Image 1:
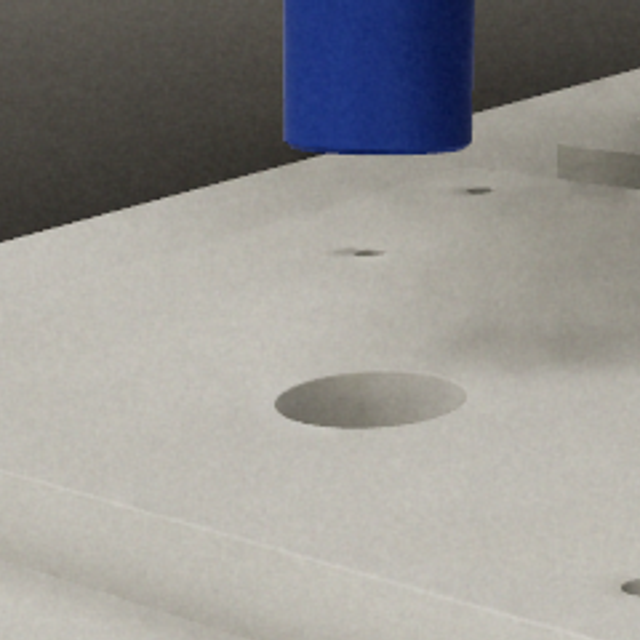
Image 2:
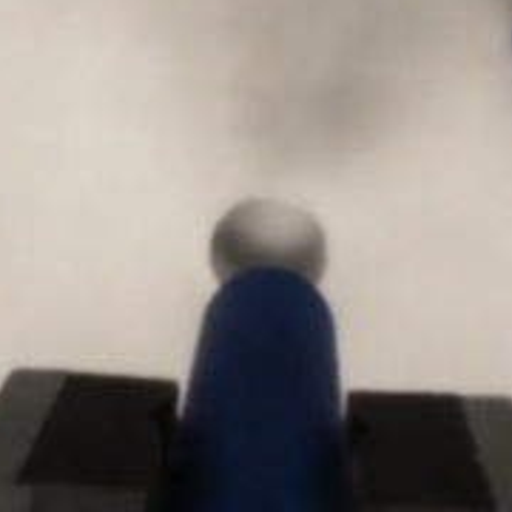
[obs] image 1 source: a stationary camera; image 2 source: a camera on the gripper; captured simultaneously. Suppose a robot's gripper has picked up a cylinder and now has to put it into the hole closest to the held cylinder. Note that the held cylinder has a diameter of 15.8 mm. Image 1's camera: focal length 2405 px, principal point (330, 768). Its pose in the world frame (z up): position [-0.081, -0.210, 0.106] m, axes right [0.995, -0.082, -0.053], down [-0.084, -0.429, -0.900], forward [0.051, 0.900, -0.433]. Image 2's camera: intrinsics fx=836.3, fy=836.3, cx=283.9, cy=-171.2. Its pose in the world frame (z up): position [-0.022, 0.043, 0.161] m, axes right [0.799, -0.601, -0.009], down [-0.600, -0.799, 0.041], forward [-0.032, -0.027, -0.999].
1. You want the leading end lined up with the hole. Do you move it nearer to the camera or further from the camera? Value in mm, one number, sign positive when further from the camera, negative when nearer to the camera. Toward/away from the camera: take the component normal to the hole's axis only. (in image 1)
-1
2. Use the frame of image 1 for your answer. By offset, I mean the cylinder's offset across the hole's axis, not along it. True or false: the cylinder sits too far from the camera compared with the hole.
True
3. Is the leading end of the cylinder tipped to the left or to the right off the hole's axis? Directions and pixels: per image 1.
left
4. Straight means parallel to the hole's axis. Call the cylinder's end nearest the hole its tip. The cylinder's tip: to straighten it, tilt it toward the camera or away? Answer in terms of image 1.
Away, by 6°.
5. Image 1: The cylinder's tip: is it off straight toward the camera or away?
Toward, by 6°.
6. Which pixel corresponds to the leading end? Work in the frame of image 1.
(377, 147)
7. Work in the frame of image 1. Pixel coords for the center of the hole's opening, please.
(370, 397)
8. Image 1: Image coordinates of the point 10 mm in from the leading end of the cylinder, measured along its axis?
(379, 22)
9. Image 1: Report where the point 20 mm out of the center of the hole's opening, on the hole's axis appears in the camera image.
(359, 167)
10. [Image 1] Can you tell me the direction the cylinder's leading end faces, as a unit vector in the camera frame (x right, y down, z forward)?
[-0.01, 0.94, 0.34]
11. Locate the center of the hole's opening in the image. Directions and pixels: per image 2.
(268, 252)
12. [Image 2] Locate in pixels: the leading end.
(268, 335)
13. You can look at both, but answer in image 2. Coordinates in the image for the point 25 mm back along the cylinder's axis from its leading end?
(257, 484)
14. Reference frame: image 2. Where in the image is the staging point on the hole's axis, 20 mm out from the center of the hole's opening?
(263, 344)
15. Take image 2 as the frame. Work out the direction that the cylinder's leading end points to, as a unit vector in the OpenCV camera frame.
[0.02, 0.08, 1.00]
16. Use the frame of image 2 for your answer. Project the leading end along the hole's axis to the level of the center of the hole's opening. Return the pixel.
(272, 238)
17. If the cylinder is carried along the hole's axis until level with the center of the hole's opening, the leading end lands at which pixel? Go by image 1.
(388, 391)
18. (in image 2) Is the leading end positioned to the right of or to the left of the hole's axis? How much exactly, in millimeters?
0 mm
